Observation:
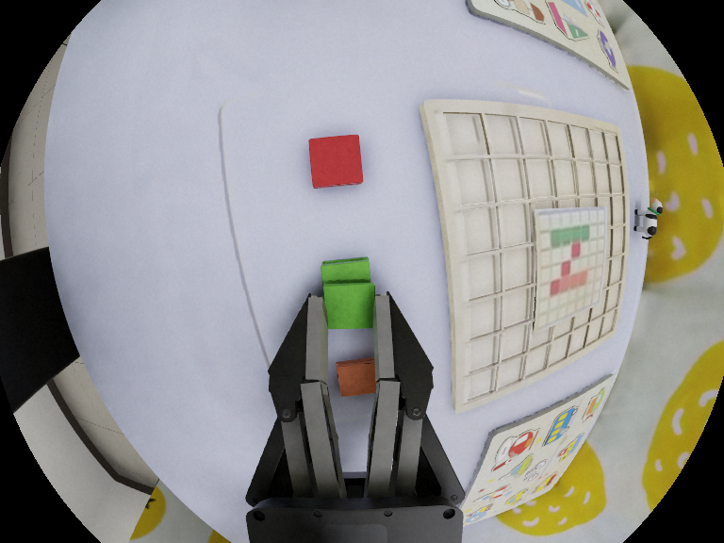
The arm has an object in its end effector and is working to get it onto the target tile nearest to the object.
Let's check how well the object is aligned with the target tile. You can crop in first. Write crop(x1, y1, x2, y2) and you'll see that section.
crop(270, 220, 410, 360)
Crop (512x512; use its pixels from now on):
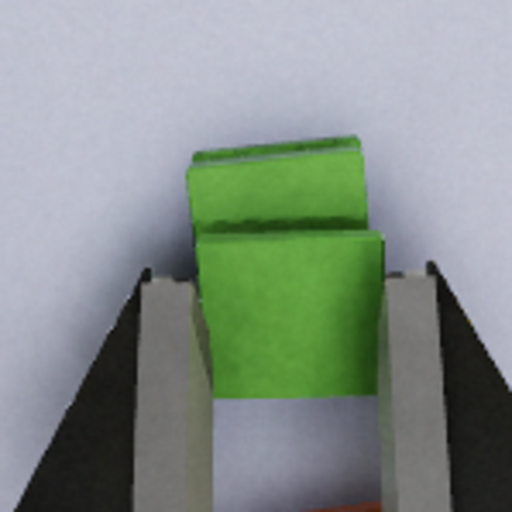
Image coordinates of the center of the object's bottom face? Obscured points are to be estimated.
[293, 313]
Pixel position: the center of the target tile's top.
[282, 245]
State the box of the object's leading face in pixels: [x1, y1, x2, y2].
[197, 228, 383, 389]
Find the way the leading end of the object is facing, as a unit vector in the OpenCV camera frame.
[-0.03, -0.36, 0.93]
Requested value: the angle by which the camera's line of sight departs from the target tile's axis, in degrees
17
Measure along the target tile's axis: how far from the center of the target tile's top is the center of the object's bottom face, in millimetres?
5.5 mm
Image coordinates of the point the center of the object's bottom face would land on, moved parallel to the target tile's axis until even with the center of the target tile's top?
[290, 299]
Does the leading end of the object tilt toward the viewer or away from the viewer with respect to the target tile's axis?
Toward
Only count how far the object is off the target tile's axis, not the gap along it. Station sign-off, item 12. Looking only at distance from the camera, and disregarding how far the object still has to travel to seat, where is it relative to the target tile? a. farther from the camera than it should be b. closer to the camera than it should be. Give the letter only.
a
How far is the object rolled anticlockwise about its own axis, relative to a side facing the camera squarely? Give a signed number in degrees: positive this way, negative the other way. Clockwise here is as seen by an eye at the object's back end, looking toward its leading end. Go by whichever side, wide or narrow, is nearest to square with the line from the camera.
3
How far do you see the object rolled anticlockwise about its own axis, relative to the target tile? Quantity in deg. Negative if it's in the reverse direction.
-4
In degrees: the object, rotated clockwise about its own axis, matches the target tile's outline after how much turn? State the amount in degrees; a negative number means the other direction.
-4
